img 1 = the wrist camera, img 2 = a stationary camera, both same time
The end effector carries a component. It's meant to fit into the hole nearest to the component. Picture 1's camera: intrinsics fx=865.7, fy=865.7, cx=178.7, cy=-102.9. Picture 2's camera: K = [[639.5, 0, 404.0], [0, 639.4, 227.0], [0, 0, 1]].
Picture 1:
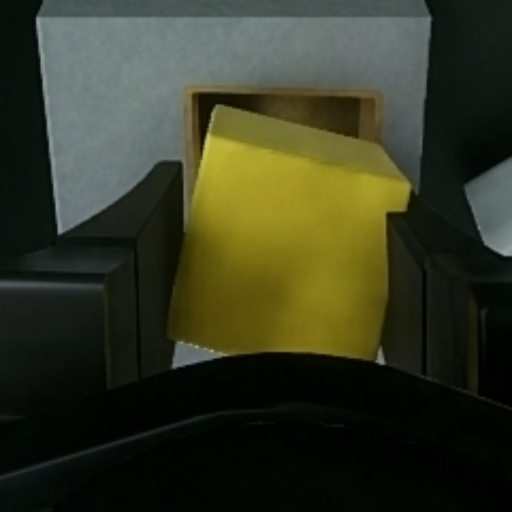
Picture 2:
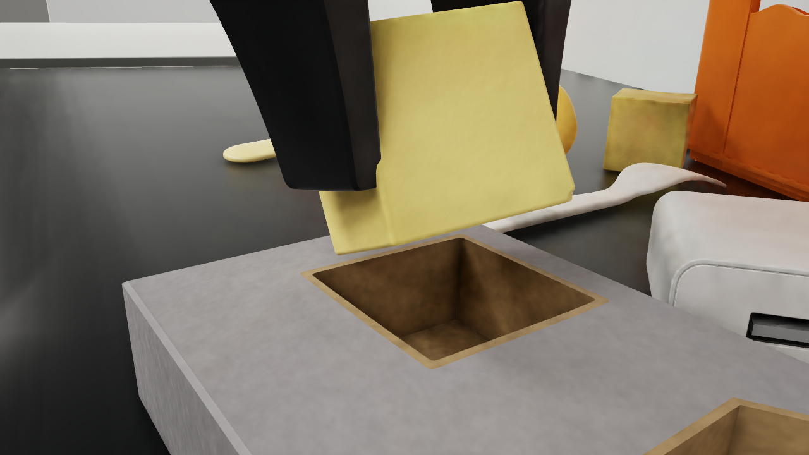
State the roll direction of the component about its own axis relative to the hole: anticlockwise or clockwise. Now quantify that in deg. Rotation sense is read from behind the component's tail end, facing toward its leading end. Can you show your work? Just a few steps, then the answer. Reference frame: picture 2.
Across its leading end, its midline runs from (359, 252) to (526, 210)
Matched to the hole, that would run from (367, 251) to (514, 212)
So it's rolled about 12° clockwise
Answer: 12 degrees clockwise
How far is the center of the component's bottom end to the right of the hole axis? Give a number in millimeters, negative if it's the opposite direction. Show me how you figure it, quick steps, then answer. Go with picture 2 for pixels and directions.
Leading end at (447, 230), hole at (448, 286)
Gap along the axis ≈ 11.6 mm
Pushed straight in, it lands at (444, 287)
Its miss has a component of 4.1 px to the left
Scale that way ≈ 5.27 px/mm
Offset = 4.1 / 5.27 = 0.8 mm
Answer: -0.8
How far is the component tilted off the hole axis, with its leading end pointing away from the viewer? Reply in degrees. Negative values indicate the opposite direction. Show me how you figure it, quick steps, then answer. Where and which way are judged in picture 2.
If it were straight, the component would be seen about 69° from end-on
It's seen about 89° from end-on
Its tail end leans 89 - 69 = 20° away from the viewer, so its leading end points toward the viewer
Answer: -20
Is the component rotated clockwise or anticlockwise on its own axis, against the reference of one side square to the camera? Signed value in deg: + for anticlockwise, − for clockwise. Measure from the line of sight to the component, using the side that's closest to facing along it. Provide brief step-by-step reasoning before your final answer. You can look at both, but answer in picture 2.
Across its leading end, its midline runs from (359, 252) to (526, 210)
Square to the camera, that would run from (356, 252) to (539, 208)
So it's rolled about 24° anticlockwise
Answer: 24
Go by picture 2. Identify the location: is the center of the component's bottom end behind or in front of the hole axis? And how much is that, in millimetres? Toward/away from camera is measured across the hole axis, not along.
0.5 mm in front
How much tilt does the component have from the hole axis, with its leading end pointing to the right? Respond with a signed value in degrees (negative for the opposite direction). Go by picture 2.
16
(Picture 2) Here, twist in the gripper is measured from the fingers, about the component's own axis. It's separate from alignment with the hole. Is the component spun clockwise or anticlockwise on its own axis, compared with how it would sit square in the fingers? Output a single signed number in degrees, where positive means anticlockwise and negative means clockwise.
-13
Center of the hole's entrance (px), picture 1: (282, 171)
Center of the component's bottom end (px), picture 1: (280, 207)
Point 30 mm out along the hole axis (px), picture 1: (289, 277)
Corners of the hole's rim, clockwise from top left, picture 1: (190, 92), (376, 93), (369, 246), (196, 243)
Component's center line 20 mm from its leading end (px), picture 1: (284, 238)
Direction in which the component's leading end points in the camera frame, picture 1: [0.08, 0.08, 0.99]
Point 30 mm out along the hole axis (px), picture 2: (455, 130)
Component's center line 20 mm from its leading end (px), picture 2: (421, 124)
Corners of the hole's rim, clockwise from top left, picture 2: (310, 274), (459, 235), (597, 299), (433, 364)
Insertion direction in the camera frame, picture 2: [-0.01, 0.94, 0.35]
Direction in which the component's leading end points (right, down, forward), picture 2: [0.24, 0.97, 0.00]
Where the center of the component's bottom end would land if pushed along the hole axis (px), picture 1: (278, 171)
